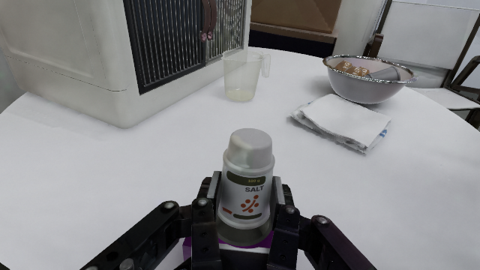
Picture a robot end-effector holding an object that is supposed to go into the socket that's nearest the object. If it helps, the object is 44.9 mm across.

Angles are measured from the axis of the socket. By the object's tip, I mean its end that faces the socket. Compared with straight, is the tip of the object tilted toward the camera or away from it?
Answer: The tip is tilted 6.7° toward the camera.
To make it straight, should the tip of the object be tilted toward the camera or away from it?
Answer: The tip should be tilted 6.7° away from the camera.
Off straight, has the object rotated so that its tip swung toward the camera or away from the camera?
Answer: Toward the camera
